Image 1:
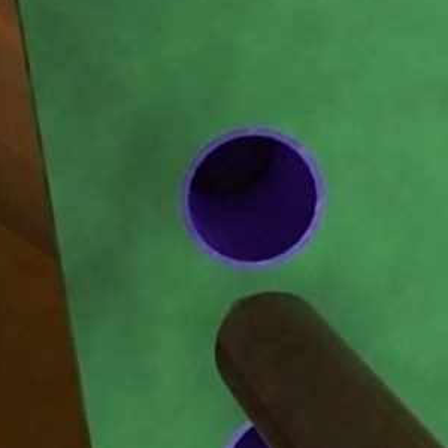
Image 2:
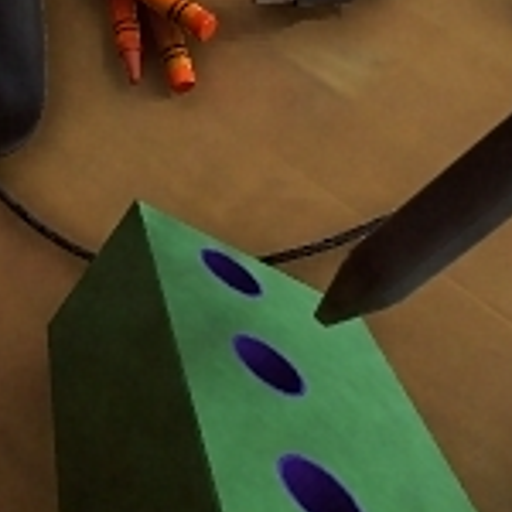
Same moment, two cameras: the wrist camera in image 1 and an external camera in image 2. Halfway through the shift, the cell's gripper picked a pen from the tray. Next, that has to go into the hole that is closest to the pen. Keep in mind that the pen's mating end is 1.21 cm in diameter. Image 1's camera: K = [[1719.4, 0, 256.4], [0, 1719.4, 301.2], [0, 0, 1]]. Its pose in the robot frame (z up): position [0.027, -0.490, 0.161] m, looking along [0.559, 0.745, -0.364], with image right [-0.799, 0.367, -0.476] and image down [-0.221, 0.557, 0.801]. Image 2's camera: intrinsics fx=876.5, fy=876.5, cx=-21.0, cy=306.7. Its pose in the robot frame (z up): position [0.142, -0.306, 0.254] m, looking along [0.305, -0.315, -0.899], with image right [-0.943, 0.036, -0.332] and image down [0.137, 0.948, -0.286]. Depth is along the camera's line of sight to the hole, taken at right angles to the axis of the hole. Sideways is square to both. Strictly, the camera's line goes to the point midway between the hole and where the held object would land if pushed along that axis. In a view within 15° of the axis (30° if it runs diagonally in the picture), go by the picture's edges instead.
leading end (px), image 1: [242, 310]
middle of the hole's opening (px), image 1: [252, 199]
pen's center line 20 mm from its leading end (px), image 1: [292, 373]
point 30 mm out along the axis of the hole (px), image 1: [288, 262]
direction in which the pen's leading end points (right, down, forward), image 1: [-0.26, -0.31, 0.92]
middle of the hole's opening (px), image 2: [269, 364]
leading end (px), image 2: [318, 321]
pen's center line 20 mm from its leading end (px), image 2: [412, 245]
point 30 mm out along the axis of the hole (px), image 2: [375, 247]
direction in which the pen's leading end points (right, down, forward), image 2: [-0.57, 0.63, 0.52]
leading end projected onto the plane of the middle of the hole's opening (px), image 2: [262, 383]
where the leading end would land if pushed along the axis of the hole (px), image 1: [226, 273]
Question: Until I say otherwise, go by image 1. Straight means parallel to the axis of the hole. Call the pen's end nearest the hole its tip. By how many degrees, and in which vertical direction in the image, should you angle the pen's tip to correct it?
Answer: 3° down
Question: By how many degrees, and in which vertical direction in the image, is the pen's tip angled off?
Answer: 3° up
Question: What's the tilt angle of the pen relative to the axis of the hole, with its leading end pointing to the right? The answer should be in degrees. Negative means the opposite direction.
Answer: -8
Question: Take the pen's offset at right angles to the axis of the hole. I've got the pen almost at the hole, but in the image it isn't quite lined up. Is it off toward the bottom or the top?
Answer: bottom
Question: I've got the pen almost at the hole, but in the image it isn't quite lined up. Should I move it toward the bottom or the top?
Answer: top
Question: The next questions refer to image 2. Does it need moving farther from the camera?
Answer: Yes.
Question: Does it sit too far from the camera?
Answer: No.
